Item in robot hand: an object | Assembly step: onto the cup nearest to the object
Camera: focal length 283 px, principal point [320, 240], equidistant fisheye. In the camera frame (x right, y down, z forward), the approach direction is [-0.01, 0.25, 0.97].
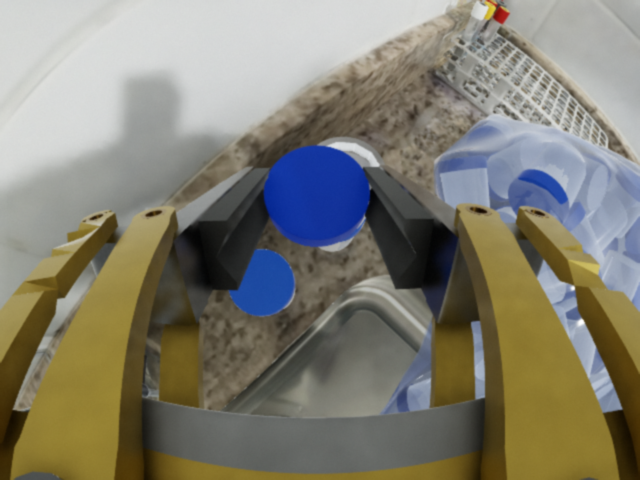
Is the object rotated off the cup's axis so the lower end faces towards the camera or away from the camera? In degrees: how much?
2° towards
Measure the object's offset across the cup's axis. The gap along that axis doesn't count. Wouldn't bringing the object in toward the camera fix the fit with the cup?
No
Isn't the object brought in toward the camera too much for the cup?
Yes
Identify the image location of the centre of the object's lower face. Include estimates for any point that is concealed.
[316, 198]
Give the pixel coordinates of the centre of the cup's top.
[345, 172]
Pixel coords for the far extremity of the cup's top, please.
[348, 142]
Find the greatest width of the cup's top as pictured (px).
74
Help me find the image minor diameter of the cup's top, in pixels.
64
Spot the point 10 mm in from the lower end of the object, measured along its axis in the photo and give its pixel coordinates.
[316, 188]
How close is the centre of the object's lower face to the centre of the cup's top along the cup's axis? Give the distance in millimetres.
12.8 mm
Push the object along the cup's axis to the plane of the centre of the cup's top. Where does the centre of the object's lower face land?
[316, 208]
